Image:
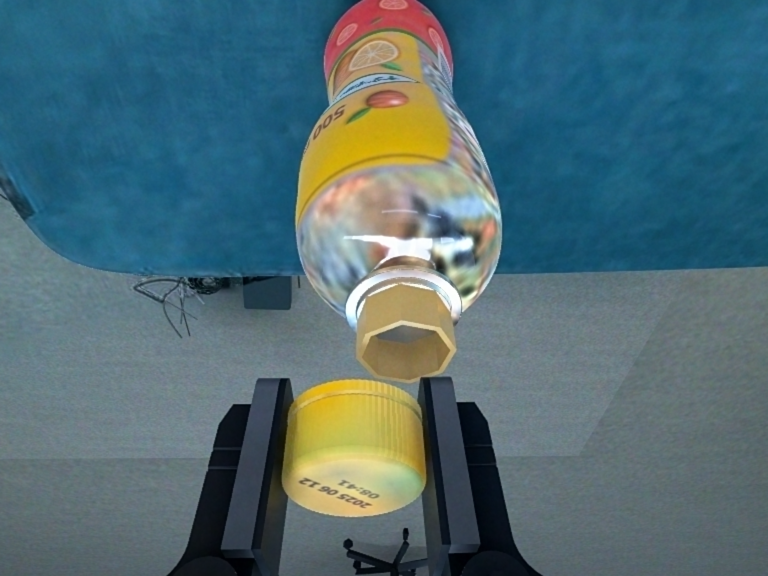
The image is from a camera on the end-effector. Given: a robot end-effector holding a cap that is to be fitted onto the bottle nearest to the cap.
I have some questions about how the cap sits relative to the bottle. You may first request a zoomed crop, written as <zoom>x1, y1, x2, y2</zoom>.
<zoom>190, 180, 530, 520</zoom>
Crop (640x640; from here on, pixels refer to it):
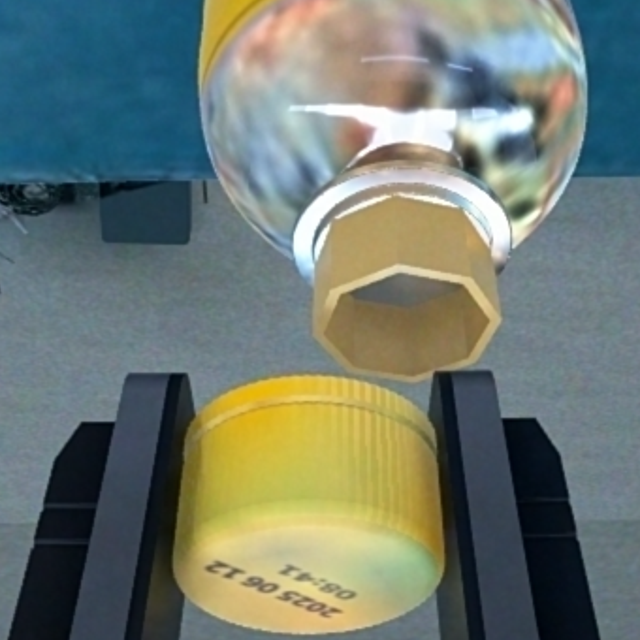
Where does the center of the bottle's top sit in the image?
(406, 327)
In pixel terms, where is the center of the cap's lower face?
(311, 448)
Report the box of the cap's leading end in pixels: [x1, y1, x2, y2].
[185, 373, 436, 510]
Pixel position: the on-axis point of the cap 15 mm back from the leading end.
(309, 567)
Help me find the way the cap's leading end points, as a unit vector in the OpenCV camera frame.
[-0.03, -0.69, 0.72]
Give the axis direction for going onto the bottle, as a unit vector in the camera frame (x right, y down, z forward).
[-0.01, -0.69, 0.72]
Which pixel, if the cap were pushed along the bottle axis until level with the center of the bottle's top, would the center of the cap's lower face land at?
(315, 338)
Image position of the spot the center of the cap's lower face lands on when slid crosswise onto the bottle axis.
(413, 438)
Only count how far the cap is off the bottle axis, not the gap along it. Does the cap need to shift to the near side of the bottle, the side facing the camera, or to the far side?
near
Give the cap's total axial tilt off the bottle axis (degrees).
1°
